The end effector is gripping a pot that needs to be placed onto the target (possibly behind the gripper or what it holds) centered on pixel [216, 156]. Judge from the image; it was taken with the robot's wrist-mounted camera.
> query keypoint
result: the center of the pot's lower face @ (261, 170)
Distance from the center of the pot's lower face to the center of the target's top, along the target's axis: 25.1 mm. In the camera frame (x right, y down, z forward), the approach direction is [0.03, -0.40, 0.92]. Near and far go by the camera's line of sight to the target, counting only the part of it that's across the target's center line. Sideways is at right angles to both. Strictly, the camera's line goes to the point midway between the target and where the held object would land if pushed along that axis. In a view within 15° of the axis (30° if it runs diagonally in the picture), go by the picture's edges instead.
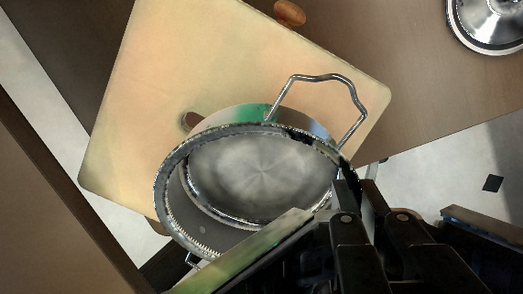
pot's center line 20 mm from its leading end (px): (259, 196)
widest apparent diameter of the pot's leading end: 155 px
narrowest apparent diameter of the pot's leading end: 119 px
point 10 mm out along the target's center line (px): (213, 162)
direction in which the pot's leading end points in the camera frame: [0.00, -0.63, 0.78]
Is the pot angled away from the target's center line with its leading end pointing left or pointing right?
left
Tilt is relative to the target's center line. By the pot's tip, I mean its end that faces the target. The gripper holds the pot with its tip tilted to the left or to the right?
The tip is tilted to the left.
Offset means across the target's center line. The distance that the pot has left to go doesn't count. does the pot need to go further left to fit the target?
yes
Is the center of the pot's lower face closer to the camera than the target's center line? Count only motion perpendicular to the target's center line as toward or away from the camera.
yes
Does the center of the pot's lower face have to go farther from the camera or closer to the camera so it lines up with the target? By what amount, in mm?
12.6 mm farther
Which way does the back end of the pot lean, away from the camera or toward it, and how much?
Away from the camera, 14 degrees.
